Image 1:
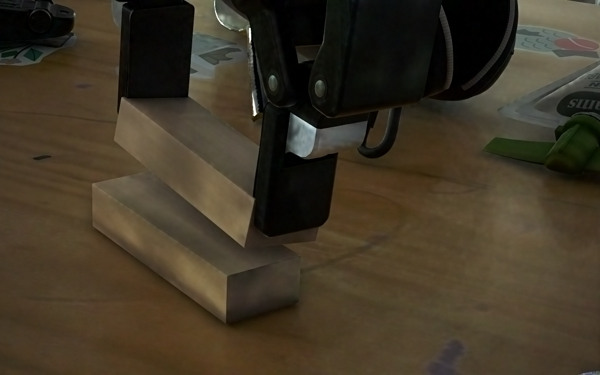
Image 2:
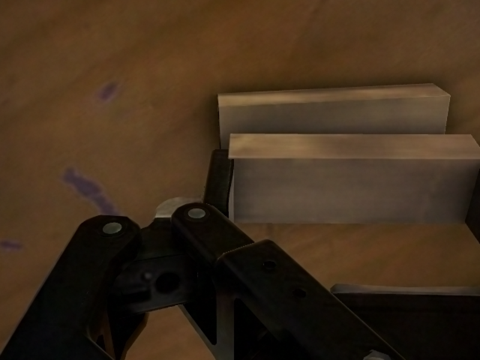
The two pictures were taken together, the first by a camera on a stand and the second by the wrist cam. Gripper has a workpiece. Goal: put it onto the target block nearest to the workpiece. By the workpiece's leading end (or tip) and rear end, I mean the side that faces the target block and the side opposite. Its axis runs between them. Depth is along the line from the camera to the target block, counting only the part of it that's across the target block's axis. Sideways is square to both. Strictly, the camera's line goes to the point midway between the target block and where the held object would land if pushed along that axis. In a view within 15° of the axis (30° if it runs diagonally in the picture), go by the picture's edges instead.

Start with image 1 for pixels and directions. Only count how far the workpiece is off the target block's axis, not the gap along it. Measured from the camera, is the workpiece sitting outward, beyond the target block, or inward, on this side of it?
Outward
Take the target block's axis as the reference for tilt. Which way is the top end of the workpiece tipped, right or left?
It's tipped right.
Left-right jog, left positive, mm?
5 mm
